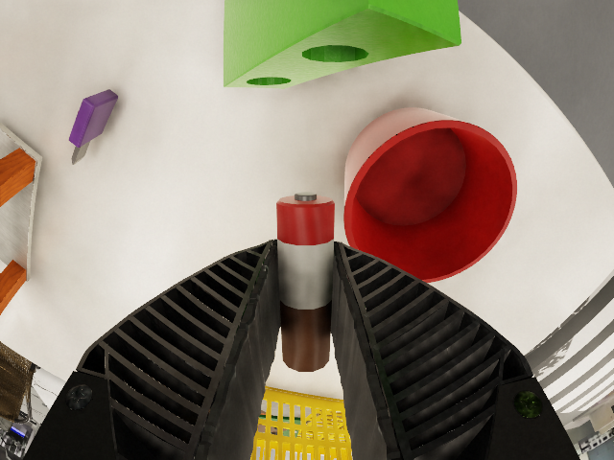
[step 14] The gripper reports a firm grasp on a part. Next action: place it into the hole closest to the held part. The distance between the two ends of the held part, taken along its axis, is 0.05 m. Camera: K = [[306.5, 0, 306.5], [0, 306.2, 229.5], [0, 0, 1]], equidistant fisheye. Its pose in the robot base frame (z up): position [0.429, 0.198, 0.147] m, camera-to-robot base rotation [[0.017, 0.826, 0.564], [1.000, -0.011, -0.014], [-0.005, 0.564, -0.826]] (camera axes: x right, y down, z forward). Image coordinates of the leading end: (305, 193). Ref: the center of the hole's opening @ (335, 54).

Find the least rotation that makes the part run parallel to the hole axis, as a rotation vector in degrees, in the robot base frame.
[0, 1, 1]
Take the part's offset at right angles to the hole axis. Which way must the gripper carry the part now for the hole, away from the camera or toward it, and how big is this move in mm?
Away from the camera, 4.2 mm.
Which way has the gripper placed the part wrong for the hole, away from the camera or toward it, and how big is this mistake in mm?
Toward the camera, 4.2 mm.
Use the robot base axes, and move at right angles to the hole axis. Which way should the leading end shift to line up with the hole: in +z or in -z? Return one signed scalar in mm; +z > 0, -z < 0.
-3.7
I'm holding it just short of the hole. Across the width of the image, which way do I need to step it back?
To the right.
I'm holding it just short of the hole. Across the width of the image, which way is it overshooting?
To the left.
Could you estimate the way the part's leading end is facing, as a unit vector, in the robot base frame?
[-0.95, 0.01, -0.32]
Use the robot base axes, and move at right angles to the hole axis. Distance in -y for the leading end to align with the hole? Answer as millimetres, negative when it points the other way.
-7.8
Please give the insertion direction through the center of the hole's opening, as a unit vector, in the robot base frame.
[-0.96, 0.00, -0.29]
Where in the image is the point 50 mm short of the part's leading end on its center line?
(306, 358)
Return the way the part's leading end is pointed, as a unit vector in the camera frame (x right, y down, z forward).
[0.00, -0.96, -0.27]
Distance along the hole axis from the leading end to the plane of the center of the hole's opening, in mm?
35.0 mm
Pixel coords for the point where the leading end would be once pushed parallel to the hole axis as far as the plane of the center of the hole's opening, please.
(303, 50)
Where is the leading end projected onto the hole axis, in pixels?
(336, 190)
